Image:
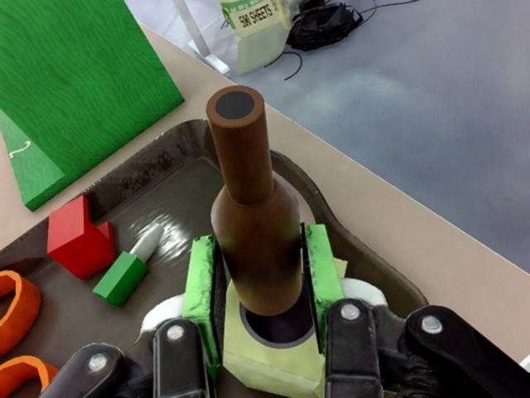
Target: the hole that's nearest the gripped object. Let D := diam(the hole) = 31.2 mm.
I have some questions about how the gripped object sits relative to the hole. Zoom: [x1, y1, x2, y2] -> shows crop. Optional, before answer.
[160, 88, 470, 398]
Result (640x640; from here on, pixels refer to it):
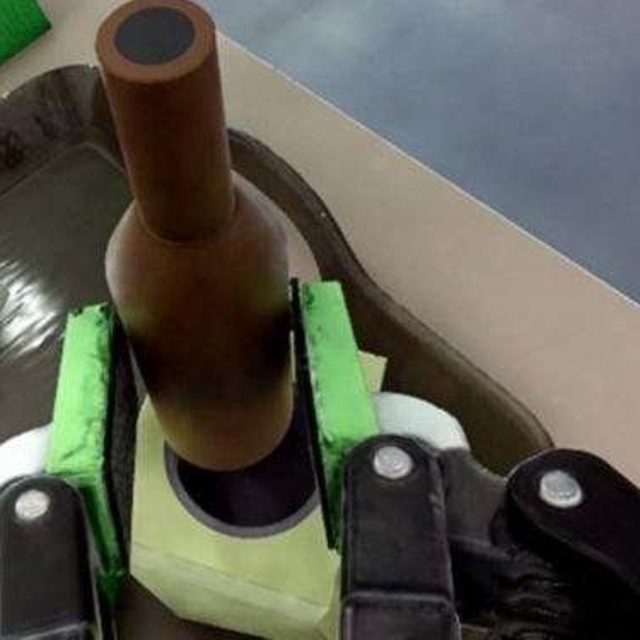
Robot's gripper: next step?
Swing the gripped object's tail end 5° right and 4° closer to the camera, pivoting on its leading end. Move the gripped object 5.7 mm right and 7.1 mm closer to the camera. Then guide it straight in.
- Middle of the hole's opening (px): (249, 449)
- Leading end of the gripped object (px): (224, 404)
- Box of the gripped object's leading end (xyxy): [157, 342, 292, 471]
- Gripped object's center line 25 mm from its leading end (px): (214, 350)
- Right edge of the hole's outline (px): (324, 455)
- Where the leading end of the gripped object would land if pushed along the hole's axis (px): (224, 414)
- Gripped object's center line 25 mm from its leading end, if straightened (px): (225, 360)
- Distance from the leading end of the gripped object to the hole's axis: 9.1 mm
